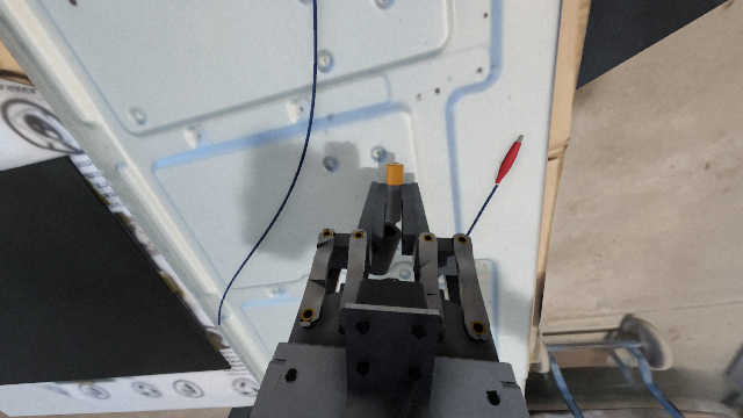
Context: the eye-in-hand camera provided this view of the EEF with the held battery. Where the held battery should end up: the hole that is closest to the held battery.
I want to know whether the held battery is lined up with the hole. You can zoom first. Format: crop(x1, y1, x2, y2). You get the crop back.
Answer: crop(320, 130, 440, 250)
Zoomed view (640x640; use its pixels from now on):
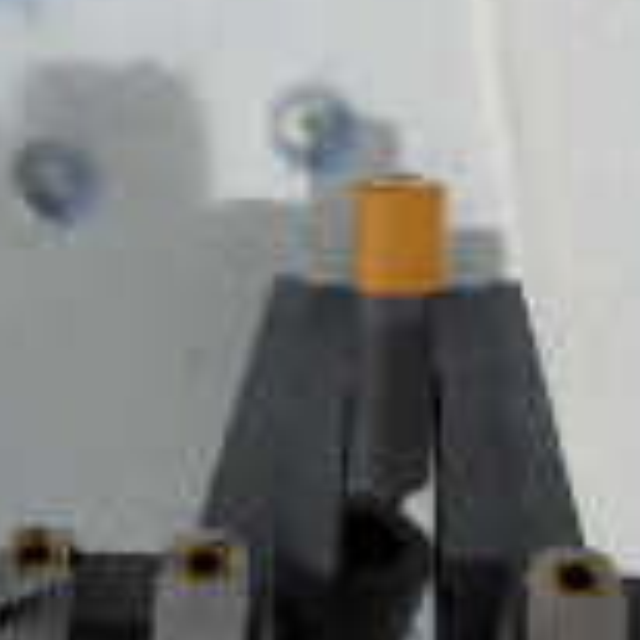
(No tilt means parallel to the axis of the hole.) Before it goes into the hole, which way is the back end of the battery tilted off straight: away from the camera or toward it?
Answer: The back end is tilted 4° away from the camera.
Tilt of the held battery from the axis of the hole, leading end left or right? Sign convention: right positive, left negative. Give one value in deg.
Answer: 16
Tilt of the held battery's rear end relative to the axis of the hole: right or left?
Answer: Left
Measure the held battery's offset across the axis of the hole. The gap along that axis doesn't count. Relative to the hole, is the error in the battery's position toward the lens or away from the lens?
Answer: Away from the lens
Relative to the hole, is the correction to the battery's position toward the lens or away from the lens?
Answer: Toward the lens
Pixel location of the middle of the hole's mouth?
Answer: (356, 534)
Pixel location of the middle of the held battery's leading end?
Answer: (388, 484)
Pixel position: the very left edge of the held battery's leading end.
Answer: (346, 481)
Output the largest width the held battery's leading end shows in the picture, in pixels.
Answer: 86 px
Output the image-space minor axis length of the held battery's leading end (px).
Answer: 31 px
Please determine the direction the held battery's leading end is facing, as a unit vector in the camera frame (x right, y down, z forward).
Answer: [-0.01, 0.95, 0.32]
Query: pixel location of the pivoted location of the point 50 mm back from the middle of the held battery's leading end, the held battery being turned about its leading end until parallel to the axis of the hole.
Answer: (490, 195)
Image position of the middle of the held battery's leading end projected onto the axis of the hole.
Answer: (364, 509)
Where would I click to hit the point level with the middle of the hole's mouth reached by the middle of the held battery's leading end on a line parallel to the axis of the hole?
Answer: (380, 508)
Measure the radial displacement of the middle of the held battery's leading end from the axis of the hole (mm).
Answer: 11.1 mm
